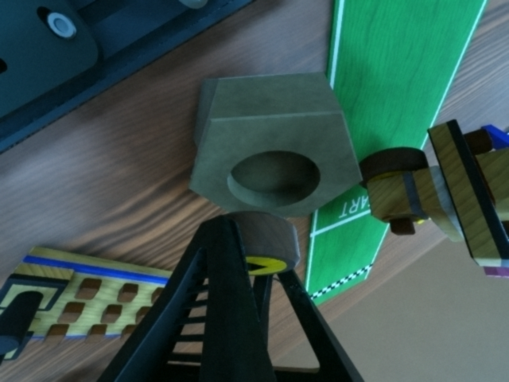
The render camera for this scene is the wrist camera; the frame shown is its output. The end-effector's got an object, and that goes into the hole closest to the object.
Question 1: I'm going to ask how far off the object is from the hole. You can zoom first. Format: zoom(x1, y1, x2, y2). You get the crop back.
zoom(170, 110, 380, 320)
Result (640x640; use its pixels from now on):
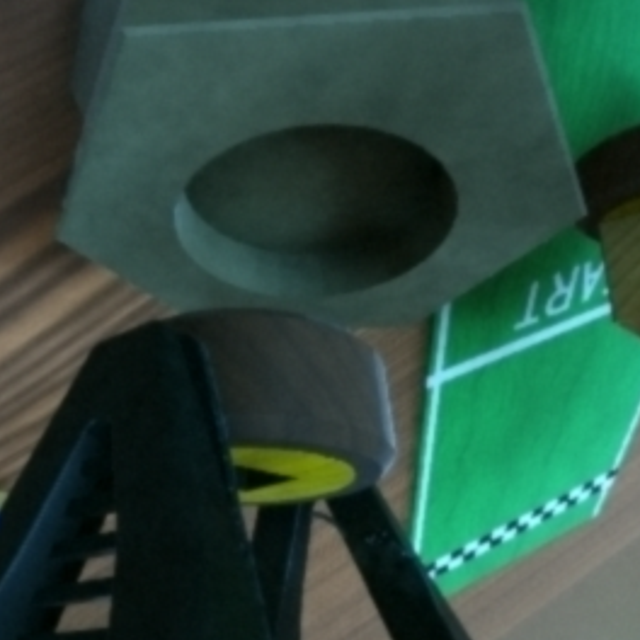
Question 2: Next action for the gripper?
Shift the object 14.3 mm right and 14.1 mm closer to the camera. Then push it straight in.
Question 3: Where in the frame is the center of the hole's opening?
(314, 228)
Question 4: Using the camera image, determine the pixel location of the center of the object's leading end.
(243, 367)
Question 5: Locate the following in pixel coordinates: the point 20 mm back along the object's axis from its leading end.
(242, 478)
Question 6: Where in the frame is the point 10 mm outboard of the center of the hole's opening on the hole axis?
(317, 272)
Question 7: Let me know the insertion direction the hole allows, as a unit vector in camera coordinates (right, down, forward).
[0.00, -0.82, 0.57]
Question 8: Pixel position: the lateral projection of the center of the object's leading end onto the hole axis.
(322, 332)
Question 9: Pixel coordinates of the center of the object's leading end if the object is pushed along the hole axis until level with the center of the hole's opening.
(244, 270)
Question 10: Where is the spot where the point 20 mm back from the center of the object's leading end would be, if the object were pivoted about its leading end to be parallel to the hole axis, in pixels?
(241, 478)
